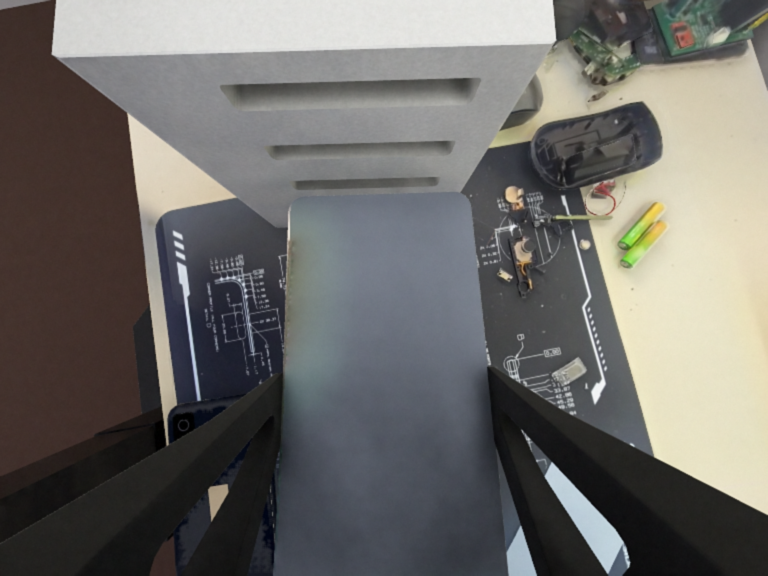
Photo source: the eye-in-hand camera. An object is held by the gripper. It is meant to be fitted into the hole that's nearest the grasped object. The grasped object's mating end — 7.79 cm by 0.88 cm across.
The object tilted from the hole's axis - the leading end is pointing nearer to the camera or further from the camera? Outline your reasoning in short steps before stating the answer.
If it were straight, the object would be seen about 67° from end-on
It's seen about 60° from end-on
Its back end leans 67 - 60 = 7° nearer to the camera, so its leading end points further from the camera
=> Further

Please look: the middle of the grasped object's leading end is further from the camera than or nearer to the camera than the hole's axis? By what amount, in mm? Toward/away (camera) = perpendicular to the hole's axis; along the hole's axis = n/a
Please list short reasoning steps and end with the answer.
Leading end at [379, 197], hole at [360, 150]
Gap along the axis ≈ 19.4 mm
Pushed straight in, it lands at [378, 155]
Its miss has a component of 5.1 px further from the camera
Scale that way ≈ 1.3 px/mm
Offset = 5.1 / 1.3 = 3.9 mm
=> Further, 3.9 mm

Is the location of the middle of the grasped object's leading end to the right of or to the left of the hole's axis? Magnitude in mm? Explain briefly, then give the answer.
Leading end at [379, 197], hole at [360, 150]
Gap along the axis ≈ 19.4 mm
Pushed straight in, it lands at [378, 155]
Its miss has a component of 18.0 px to the right
Scale that way ≈ 2.27 px/mm
Offset = 18.0 / 2.27 = 7.9 mm
=> Right, 7.9 mm

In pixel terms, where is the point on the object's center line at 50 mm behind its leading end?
[383, 310]

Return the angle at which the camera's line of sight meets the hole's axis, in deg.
59°

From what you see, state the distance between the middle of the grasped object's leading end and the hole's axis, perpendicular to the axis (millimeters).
8.9 mm
